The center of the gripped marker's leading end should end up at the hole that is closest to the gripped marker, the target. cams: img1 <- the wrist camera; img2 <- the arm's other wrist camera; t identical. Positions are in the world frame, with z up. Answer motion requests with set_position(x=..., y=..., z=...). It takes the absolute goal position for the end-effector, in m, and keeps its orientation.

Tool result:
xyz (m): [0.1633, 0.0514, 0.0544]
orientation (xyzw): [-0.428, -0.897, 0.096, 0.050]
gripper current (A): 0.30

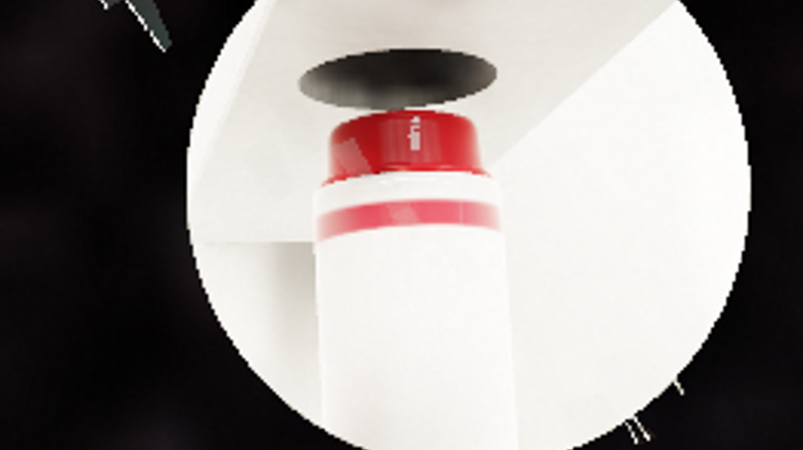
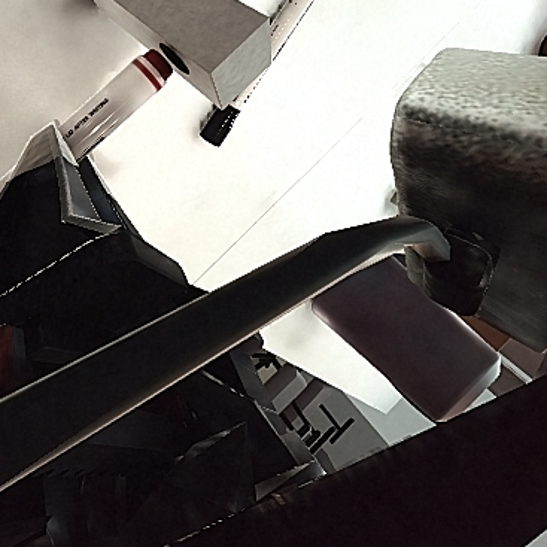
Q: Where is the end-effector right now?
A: [0.1633, 0.0514, 0.0544]
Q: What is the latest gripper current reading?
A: 0.30 A
